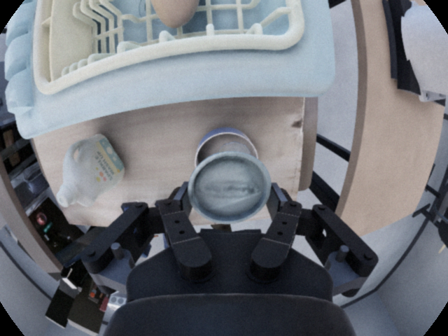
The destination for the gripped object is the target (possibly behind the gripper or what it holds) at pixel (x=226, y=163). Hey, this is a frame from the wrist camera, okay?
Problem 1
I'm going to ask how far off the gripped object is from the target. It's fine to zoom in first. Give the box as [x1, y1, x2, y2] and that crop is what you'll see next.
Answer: [160, 110, 300, 250]
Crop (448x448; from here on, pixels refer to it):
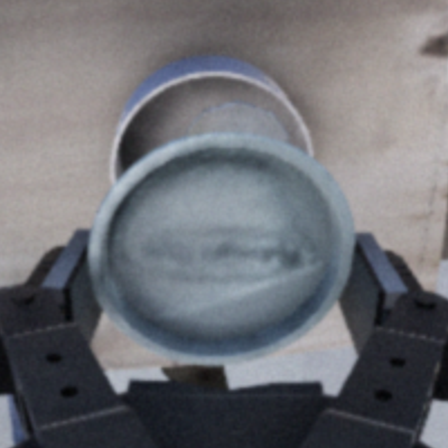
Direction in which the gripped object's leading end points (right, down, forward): [-0.08, -0.40, 0.91]
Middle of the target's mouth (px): (213, 171)
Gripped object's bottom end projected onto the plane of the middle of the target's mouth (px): (211, 189)
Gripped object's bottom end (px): (220, 246)
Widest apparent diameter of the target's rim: 196 px
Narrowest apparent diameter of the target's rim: 178 px
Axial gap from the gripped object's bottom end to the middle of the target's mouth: 34.3 mm
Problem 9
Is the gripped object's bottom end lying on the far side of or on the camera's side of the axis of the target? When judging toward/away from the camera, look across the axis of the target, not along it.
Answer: Far side
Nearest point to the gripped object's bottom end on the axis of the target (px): (223, 226)
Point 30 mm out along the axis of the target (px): (222, 218)
